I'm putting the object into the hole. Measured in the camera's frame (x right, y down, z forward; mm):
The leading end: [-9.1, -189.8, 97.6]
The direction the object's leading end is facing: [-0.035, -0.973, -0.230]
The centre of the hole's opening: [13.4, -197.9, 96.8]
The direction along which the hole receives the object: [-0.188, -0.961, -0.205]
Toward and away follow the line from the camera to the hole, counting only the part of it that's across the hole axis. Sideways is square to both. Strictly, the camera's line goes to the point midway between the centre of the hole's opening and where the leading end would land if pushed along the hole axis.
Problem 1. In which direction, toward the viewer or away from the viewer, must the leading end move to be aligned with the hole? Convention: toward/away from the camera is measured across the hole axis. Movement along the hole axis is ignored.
away
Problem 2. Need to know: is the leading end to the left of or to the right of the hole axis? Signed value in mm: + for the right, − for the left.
-22.6
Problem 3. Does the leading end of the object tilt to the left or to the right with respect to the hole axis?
right
